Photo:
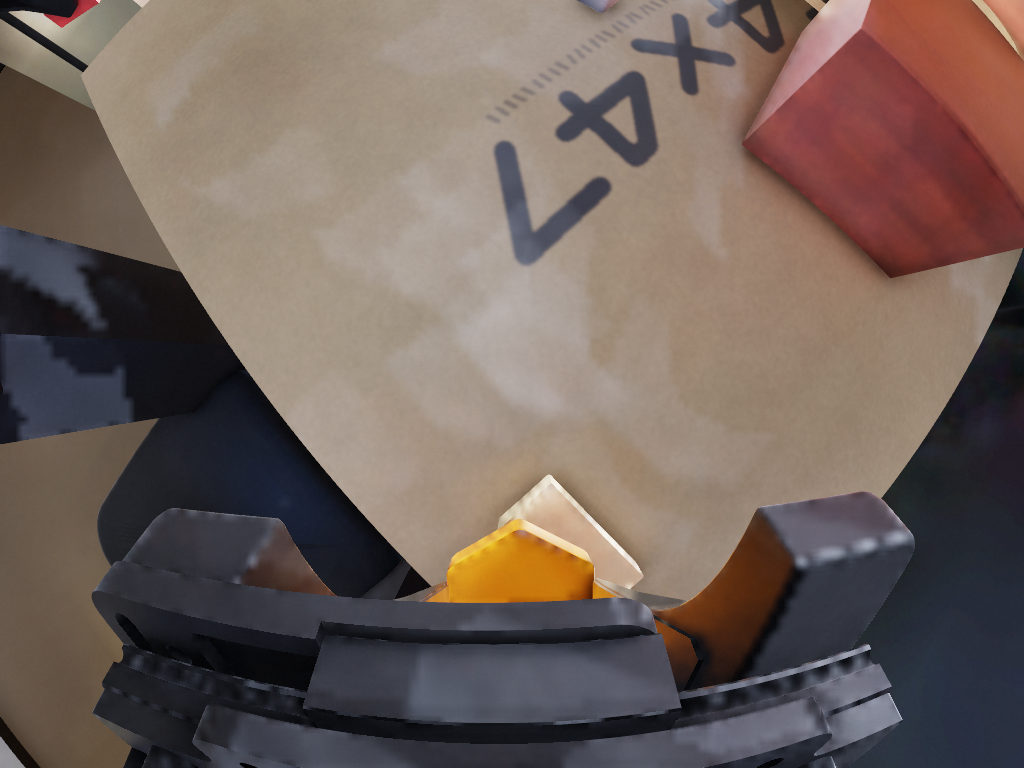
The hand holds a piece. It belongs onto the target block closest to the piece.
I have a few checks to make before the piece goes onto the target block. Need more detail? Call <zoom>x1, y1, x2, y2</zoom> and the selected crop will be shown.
<zoom>320, 358, 730, 768</zoom>
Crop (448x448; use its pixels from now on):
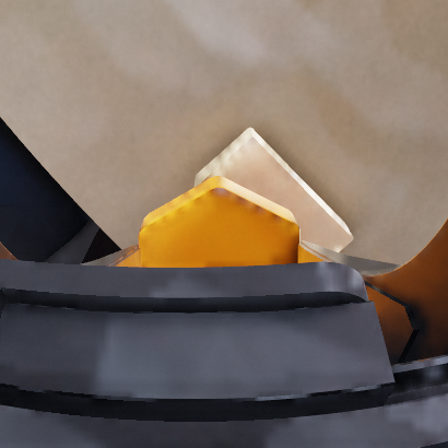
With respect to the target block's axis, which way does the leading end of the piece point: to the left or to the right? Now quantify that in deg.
1° left
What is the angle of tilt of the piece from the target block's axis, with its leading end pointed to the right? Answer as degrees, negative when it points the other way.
-1
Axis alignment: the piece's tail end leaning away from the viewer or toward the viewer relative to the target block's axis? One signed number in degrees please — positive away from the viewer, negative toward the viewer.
-5
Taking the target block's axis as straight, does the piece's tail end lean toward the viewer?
yes
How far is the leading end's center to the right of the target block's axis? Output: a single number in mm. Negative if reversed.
-21.4
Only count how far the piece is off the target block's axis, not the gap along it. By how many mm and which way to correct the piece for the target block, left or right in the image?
21.4 mm right
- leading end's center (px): (219, 254)
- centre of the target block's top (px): (276, 216)
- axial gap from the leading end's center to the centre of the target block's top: 22.7 mm
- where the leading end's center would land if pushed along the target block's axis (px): (218, 226)
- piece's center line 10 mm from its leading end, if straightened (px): (219, 268)
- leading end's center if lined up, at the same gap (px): (284, 243)
